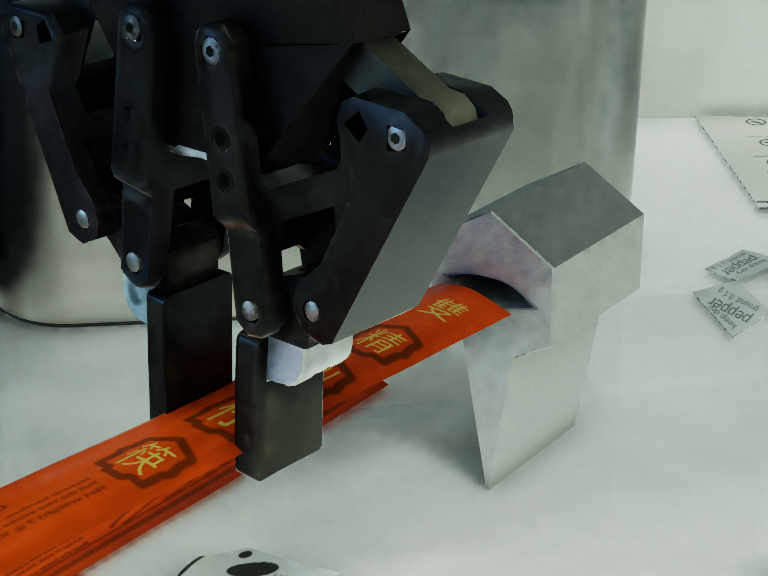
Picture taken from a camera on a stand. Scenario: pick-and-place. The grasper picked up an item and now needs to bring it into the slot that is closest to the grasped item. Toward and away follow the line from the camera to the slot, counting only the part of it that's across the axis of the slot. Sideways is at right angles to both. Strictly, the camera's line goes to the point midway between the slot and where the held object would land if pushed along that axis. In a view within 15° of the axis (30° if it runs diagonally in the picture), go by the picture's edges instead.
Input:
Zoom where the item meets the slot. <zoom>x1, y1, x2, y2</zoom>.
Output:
<zoom>360, 190, 680, 510</zoom>
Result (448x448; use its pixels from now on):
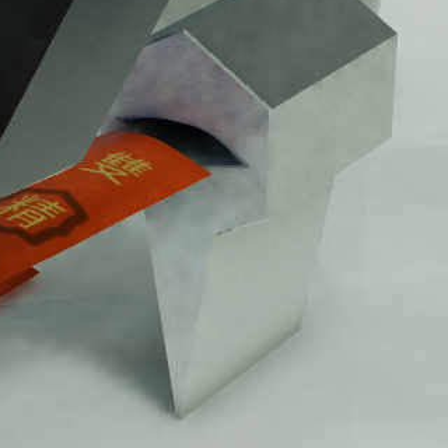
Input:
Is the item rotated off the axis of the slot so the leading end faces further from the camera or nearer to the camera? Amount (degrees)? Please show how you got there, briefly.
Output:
If it were straight, the item would be seen about 42° from end-on
It's seen about 44° from end-on
Its tail end leans 44 - 42 = 2° further from the camera, so its leading end points nearer to the camera
Answer: Nearer, 2°
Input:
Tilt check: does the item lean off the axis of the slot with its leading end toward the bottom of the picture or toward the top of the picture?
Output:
Down
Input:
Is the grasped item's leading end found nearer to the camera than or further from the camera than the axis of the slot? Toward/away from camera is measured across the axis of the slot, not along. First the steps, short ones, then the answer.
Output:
Leading end at (161, 151), slot at (181, 140)
Gap along the axis ≈ 0.7 mm
Pushed straight in, it lands at (162, 149)
Its miss has a component of 20.8 px further from the camera
Scale that way ≈ 3.75 px/mm
Offset = 20.8 / 3.75 = 5.5 mm
Answer: Further
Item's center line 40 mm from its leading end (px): (28, 215)
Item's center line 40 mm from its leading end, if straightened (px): (37, 223)
